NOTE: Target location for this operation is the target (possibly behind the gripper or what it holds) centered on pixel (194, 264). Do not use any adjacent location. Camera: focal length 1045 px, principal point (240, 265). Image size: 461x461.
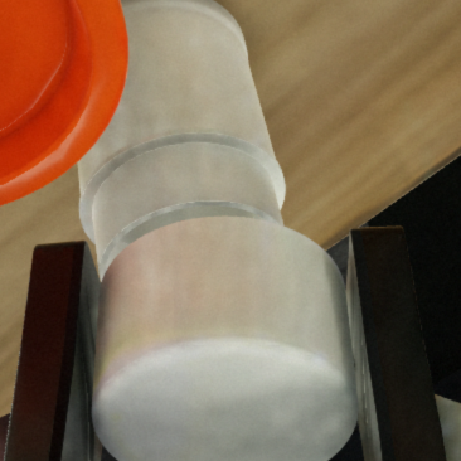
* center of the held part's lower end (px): (222, 301)
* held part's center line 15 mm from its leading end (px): (224, 394)
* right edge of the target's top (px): (289, 247)
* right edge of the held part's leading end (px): (346, 291)
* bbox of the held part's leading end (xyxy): [99, 214, 345, 374]
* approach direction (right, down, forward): [-0.17, -0.79, 0.59]
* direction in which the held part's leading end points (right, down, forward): [-0.03, -0.74, 0.67]
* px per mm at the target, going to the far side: 3.9
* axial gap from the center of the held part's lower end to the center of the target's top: 17.8 mm
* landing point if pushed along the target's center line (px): (203, 200)
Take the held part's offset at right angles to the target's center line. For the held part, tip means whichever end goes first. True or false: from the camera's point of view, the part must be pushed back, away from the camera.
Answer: True
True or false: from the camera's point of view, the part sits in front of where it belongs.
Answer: True
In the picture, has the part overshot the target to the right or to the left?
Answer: It has overshot to the right.
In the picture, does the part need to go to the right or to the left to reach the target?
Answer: It needs to go to the left.
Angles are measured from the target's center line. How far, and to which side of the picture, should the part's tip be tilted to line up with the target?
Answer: 7° to the left
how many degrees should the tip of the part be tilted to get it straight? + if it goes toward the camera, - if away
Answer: +6°
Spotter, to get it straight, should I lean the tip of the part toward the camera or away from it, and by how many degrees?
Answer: Toward the camera, 6°
